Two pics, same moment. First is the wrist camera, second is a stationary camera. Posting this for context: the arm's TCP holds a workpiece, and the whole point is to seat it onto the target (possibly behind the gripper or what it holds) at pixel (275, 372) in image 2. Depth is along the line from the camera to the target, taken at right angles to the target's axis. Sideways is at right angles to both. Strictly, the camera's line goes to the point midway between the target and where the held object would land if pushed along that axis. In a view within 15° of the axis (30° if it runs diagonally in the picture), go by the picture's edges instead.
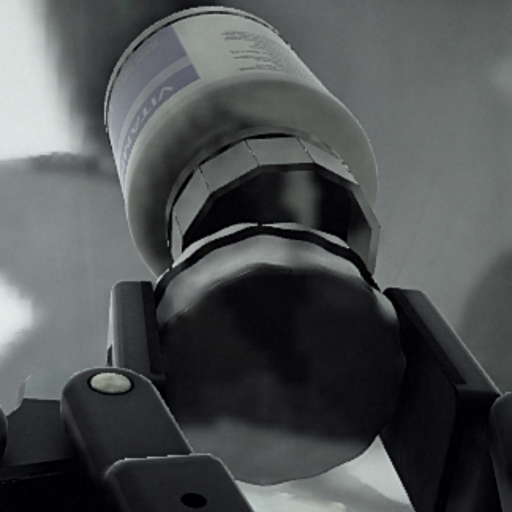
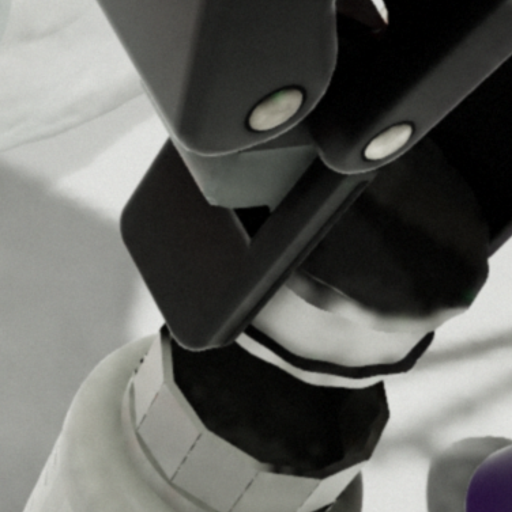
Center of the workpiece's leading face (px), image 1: x=260, y=336
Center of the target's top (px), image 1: x=279, y=255
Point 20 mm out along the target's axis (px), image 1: x=309, y=313
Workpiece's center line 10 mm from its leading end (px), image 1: x=271, y=365
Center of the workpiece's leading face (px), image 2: x=303, y=262
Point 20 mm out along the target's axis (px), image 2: x=337, y=280
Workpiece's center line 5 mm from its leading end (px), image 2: x=322, y=239
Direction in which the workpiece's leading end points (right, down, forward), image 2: [-0.37, 0.55, 0.75]
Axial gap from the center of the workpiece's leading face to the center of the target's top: 12.1 mm
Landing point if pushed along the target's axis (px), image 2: x=269, y=316
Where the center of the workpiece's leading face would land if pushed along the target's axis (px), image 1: x=245, y=300
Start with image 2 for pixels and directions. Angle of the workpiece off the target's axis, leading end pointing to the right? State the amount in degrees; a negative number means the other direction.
-5
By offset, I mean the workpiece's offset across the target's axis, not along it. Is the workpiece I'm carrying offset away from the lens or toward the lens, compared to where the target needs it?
It's offset away from the lens.
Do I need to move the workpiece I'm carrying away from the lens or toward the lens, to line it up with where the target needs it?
I need to move it toward the lens.
